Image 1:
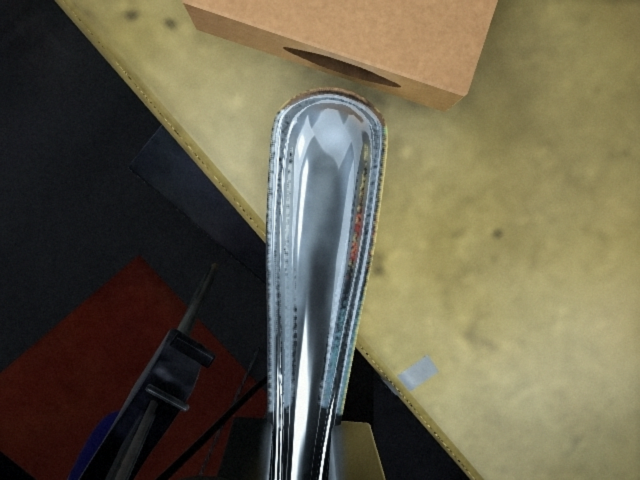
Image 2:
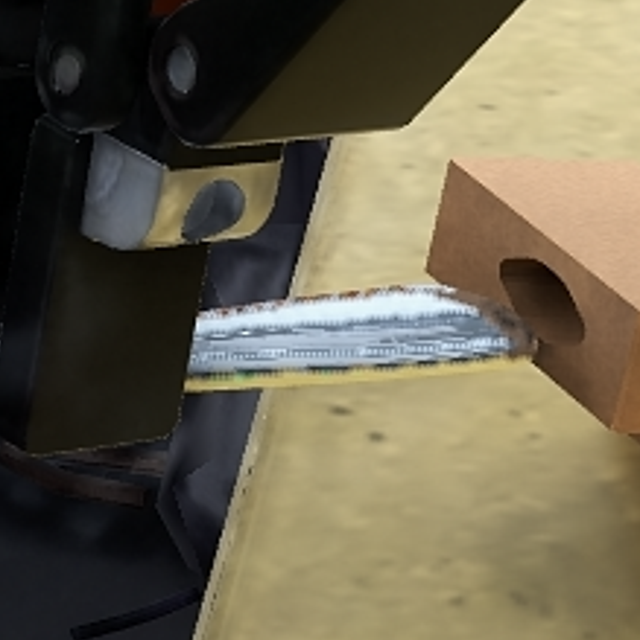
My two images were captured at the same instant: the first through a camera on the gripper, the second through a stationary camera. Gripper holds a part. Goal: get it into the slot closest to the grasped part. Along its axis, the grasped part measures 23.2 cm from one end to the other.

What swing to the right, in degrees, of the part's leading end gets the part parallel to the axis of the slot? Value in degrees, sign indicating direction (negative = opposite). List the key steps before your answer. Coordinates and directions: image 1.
Leading end at (334, 87)
50 mm back along its center line: (308, 365)
If it were straight, that would be at (248, 353)
The difference has a component of 60.6 px to the right
At about 5.58 px/mm, that's 60.6 / 5.58 = 10.9 mm
Its tail end leans asin(10.9 / 50) = 13° that way, so its leading end points to the left
Answer: +13

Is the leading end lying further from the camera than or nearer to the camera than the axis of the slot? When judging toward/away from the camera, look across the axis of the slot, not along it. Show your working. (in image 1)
Image 1: leading end at (334, 87), slot at (342, 67)
Image 2: leading end at (513, 320), slot at (541, 301)
Let g be the gap along the axis, d the offset away from image 1's camera, and s the offset to the right in image 1
s ≈ -0.2 mm
In image 1 it looks 3.7 mm out along the axis: 0.97 g + 0.23 d = 3.7
In image 2 it looks 2.4 mm across the axis (down is positive): 0.92 d + 0.4 s = 2.4
Solving: g = 3.2 mm, d = 2.7 mm
Answer: further

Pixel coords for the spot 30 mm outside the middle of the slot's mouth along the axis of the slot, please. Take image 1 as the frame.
(289, 230)

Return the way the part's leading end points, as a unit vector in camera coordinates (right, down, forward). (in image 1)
[0.09, -1.00, 0.00]

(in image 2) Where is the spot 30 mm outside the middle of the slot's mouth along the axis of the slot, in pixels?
(322, 298)

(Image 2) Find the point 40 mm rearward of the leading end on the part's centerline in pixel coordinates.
(256, 346)

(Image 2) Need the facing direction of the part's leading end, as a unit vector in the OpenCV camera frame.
[0.73, -0.07, 0.68]

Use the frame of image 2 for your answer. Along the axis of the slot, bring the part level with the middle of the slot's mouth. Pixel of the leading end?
(536, 320)

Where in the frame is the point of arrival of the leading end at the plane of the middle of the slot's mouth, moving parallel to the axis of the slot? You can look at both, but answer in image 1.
(340, 70)
